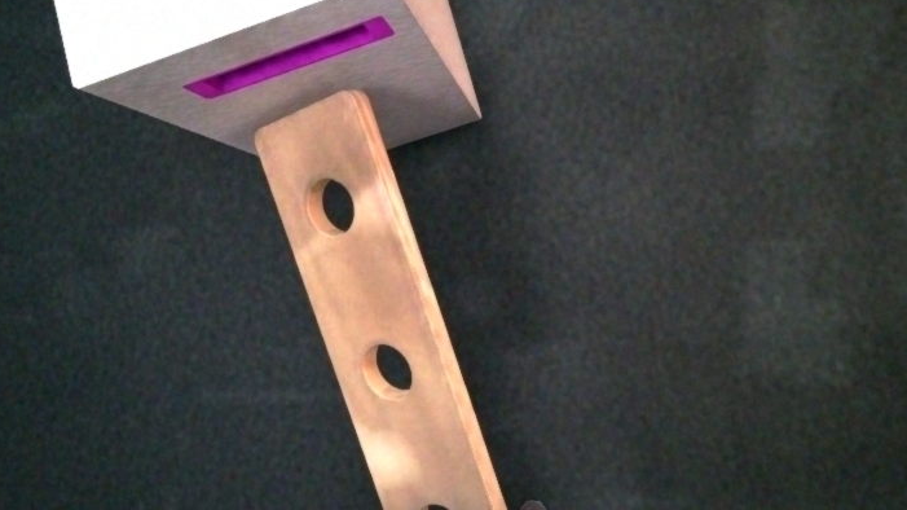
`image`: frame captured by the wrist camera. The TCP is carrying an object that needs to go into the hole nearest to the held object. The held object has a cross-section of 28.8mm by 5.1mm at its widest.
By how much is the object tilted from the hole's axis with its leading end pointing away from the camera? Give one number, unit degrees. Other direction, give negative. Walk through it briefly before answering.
If it were straight, the object would be seen about 70° from end-on
It's seen about 79° from end-on
Its rear end leans 79 - 70 = 9° away from the camera, so its leading end points towards the camera
Final answer: -9
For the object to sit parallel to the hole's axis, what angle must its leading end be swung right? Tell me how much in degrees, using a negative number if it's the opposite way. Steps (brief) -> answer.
Leading end at (305, 109)
50 mm back along its center line: (383, 335)
If it were straight, that would be at (366, 344)
The difference has a component of 19.0 px right
At about 4.94 px/mm, that's 19.0 / 4.94 = 3.8 mm
Its rear end leans asin(3.8 / 50) = 4° that way, so its leading end points left
Final answer: 4
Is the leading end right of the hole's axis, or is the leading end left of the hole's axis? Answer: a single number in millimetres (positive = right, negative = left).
0.4
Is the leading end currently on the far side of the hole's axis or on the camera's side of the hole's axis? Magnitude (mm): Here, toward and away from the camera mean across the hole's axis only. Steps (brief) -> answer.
Leading end at (305, 109), hole at (290, 60)
Gap along the axis ≈ 2.3 mm
Pushed straight in, it lands at (302, 99)
Its miss has a component of 40.8 px away from the camera
Scale that way ≈ 2.03 px/mm
Offset = 40.8 / 2.03 = 20.1 mm
Final answer: 20.1 mm to the far side
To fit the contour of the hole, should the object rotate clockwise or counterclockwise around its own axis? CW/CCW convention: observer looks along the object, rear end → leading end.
Clockwise
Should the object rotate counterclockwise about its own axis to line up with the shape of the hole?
No
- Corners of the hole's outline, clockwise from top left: (201, 81), (363, 24), (376, 39), (223, 92)
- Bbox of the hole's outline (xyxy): [201, 24, 376, 92]
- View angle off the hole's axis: 66°
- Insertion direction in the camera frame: [-0.27, -0.96, 0.11]
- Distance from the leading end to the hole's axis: 20.2 mm
